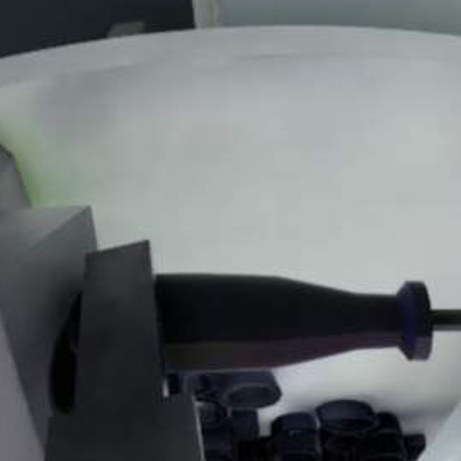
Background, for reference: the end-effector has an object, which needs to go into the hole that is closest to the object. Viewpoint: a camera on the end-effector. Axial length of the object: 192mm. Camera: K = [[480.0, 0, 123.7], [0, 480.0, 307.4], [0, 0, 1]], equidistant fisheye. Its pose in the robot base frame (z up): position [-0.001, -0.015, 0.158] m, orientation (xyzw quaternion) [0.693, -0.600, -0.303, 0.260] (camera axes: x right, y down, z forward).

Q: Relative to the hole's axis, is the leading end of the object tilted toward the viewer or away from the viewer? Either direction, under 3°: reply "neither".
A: neither
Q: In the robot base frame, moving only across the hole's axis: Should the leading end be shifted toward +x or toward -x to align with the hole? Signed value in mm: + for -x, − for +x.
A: 8.7
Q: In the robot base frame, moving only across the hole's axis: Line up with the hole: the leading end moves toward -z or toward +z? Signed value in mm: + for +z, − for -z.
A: 8.9
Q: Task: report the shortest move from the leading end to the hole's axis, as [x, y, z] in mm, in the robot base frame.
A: [-8.7, -1.2, 8.9]
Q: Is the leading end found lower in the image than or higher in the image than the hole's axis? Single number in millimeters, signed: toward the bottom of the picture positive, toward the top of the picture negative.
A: -12.4
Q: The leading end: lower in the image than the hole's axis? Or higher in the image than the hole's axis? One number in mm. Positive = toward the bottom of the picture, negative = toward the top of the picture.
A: -12.4
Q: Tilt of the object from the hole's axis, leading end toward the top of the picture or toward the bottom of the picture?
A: down
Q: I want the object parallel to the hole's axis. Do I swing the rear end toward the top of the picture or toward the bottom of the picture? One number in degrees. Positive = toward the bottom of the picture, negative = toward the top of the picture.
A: 3
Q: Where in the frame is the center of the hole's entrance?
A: (79, 367)
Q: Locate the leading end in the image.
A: (85, 323)
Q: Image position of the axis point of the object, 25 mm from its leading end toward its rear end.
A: (170, 323)
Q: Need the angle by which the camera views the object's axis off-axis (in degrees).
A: 62
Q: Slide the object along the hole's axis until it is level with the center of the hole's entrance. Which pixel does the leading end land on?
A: (81, 323)
